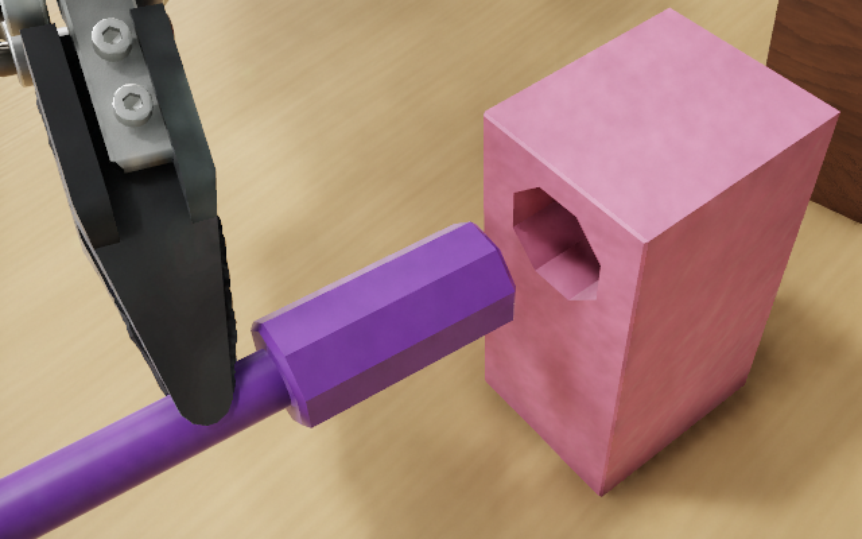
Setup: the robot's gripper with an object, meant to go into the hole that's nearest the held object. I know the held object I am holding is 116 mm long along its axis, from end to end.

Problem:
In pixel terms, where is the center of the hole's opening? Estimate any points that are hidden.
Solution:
[554, 245]
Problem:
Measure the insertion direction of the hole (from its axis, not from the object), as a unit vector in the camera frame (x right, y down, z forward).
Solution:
[0.79, -0.49, 0.37]
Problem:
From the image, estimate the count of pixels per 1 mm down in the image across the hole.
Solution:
5.8
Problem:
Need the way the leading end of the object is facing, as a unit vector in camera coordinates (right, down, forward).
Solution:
[0.84, -0.42, 0.33]
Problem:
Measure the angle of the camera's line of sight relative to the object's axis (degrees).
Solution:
68°
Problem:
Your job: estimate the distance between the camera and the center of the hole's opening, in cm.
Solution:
17.4 cm
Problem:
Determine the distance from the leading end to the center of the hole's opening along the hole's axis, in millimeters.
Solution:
12.3 mm
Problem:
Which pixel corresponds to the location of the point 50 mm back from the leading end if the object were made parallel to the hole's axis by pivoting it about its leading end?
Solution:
[232, 431]
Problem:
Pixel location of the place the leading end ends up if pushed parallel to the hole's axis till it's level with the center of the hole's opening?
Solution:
[542, 234]
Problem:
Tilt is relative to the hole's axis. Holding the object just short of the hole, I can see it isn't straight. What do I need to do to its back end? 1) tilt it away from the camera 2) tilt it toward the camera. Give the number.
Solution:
2
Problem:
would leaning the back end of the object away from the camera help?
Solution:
no
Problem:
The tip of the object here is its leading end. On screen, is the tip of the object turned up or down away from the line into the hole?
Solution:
down
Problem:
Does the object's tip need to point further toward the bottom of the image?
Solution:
No
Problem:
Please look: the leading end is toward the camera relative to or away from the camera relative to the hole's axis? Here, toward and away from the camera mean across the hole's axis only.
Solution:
Away
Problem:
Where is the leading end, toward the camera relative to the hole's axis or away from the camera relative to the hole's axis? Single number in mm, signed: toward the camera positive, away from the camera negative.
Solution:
-1.5
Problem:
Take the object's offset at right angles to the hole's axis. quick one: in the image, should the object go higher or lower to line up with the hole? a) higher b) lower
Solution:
b
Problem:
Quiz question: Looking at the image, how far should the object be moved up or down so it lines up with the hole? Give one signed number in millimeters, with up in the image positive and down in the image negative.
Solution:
-2.8 mm
